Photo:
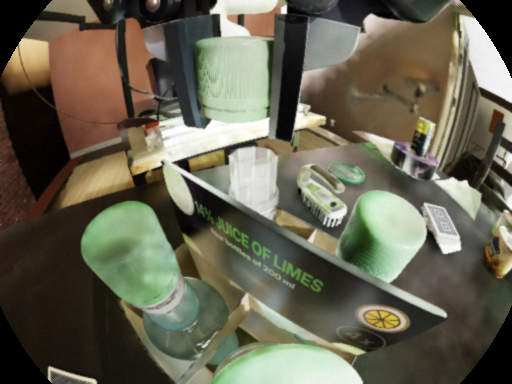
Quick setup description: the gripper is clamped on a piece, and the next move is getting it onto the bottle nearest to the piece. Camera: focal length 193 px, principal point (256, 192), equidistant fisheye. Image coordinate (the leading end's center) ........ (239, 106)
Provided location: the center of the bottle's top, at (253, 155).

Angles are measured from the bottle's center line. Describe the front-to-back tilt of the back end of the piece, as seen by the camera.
Leaning toward the camera
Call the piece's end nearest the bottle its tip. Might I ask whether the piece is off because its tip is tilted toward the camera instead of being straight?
No
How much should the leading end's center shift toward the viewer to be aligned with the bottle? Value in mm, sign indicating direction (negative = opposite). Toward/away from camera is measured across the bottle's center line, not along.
-9.5
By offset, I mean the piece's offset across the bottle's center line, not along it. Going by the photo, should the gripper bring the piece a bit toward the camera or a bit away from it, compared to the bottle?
A bit away from the camera, 9.5 mm.
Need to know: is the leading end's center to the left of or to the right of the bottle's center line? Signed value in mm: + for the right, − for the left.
-4.6
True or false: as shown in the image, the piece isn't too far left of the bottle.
False
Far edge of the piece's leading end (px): (240, 93)
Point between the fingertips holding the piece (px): (243, 118)
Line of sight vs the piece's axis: 67°
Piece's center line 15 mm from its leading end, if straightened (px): (238, 61)
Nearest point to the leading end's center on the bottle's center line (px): (252, 101)
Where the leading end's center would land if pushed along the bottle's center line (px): (241, 166)
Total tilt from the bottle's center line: 13°
